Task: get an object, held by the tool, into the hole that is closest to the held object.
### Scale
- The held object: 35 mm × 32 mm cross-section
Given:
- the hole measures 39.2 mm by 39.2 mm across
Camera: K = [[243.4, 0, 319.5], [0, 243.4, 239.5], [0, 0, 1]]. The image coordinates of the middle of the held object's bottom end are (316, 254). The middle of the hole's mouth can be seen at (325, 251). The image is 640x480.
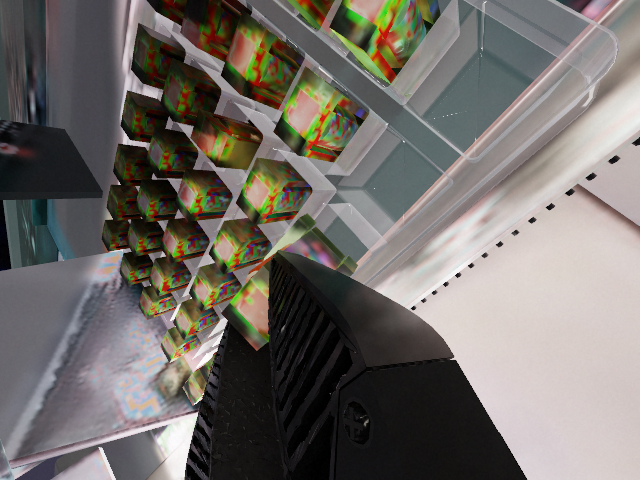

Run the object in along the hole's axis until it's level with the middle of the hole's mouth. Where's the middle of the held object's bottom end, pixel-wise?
(326, 250)
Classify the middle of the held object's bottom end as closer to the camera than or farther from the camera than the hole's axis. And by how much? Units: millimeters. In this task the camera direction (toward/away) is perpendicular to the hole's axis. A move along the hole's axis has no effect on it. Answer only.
0 mm
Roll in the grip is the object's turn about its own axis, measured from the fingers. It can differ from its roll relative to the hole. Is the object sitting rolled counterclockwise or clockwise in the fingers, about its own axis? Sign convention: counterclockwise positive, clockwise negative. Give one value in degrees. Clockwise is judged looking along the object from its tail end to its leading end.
-5
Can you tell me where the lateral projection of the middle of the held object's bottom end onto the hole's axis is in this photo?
(315, 255)
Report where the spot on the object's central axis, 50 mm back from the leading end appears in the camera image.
(262, 308)
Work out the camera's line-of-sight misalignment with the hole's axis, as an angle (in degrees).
34°
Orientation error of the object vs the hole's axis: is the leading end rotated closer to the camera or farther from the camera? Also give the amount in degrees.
Farther, 6°
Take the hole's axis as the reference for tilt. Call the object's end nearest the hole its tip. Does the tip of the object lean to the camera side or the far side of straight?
It leans to the far side, by 6°.
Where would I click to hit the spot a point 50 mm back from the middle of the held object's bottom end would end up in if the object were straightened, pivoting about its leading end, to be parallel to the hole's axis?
(240, 285)
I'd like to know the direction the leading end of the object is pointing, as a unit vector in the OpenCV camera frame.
[0.36, -0.33, 0.87]
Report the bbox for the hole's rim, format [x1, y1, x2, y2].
[287, 200, 374, 298]
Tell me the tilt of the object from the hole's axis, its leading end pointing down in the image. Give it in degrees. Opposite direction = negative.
-12
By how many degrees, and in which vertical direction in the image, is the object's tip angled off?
12° up
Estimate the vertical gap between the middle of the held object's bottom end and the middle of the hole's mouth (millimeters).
11 mm
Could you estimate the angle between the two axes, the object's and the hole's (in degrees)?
14°
